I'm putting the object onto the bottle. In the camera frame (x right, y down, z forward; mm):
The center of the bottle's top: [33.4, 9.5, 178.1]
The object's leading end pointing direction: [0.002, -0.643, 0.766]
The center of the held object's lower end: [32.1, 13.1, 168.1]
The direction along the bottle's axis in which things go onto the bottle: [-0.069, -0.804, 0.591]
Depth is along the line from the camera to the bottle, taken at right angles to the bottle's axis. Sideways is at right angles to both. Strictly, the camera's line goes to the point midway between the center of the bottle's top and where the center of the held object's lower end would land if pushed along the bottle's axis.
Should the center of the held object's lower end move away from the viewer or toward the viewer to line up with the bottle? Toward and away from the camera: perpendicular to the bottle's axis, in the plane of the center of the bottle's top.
Away
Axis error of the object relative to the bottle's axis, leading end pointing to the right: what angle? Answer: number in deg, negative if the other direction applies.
0
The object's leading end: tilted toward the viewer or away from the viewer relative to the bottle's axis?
Away
